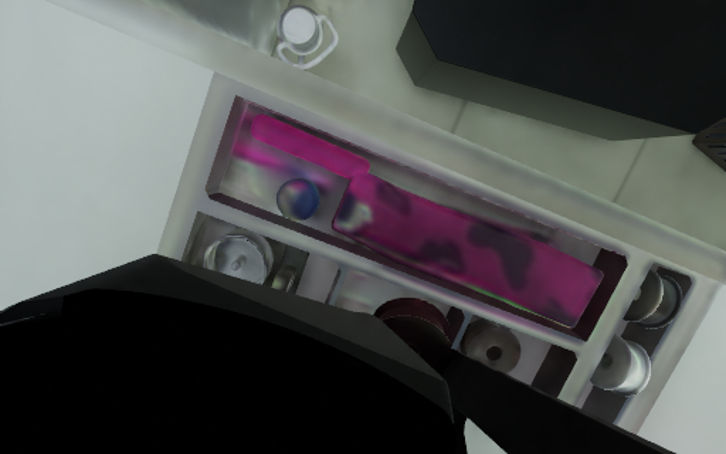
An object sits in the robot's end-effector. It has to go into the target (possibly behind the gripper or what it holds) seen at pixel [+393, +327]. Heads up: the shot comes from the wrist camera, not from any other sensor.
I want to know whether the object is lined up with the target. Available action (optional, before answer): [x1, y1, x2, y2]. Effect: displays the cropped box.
[210, 94, 570, 454]
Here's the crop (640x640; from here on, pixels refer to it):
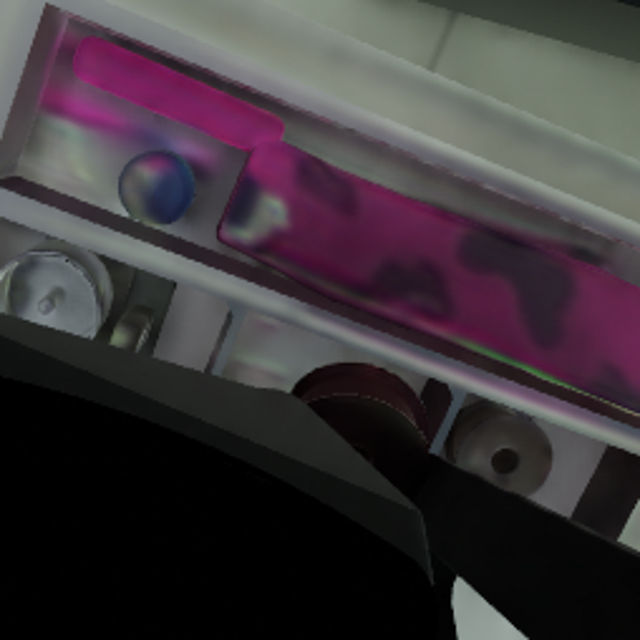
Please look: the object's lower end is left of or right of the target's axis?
right
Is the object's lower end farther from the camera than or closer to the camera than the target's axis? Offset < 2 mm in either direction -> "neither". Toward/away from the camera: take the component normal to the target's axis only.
closer
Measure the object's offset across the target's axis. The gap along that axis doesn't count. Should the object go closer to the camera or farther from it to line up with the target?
Farther
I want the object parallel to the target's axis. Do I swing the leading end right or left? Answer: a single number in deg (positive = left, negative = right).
15
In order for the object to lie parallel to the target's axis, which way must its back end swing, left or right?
right
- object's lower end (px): (354, 423)
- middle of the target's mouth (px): (326, 415)
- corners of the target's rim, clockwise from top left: (247, 308), (459, 387), (399, 515), (192, 443)
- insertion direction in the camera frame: [-0.04, -0.17, 0.98]
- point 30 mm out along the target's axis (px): (351, 506)
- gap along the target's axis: 30.7 mm
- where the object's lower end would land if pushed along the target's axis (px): (327, 349)
